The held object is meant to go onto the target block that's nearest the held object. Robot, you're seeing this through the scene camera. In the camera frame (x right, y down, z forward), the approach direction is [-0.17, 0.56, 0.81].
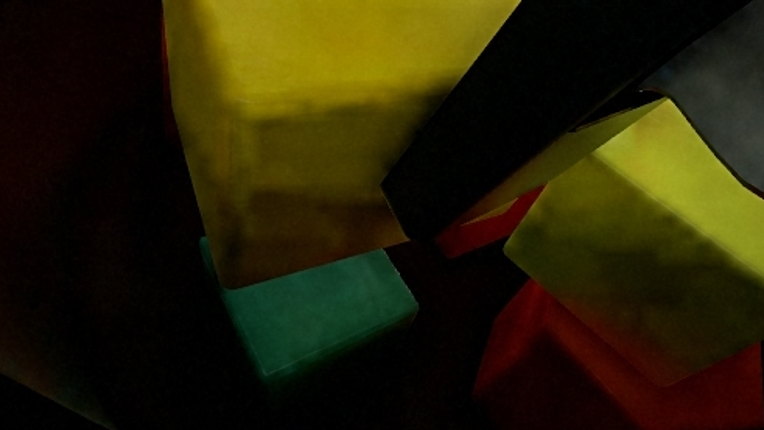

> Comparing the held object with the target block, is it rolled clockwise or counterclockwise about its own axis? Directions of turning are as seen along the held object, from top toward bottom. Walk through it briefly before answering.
Across its bottom, its midline runs from [189, 193] to [463, 139]
Matched to the target block, that would run from [193, 204] to [457, 131]
So it's rolled about 5° clockwise
Answer: clockwise

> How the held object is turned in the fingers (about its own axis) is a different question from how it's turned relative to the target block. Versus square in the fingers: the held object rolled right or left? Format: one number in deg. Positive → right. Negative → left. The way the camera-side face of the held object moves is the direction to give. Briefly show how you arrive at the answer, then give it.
Across its bottom, its midline runs from [189, 193] to [463, 139]
Square in the fingers, that would run from [195, 208] to [455, 128]
So it's rolled about 7° left
Answer: -7

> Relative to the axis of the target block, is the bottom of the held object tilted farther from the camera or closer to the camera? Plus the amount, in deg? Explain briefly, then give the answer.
Bottom at [343, 163]
20 mm back along its center line: [383, 46]
If it were straight, that would be at [365, 37]
The difference has a component of 4.5 px closer to the camera
At about 5.9 px/mm, that's 4.5 / 5.9 = 0.8 mm
Its top leans asin(0.8 / 20) = 2° that way, so its bottom points farther from the camera
Answer: 2 deg farther

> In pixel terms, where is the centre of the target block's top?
[309, 271]

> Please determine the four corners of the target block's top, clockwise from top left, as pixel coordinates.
[195, 235], [345, 184], [424, 307], [262, 385]

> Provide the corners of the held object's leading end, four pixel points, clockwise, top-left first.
[161, 106], [423, 73], [509, 215], [223, 296]

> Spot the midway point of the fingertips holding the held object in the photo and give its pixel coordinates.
[390, 61]

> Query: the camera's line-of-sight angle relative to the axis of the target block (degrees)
29

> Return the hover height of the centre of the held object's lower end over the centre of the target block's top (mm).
32.0
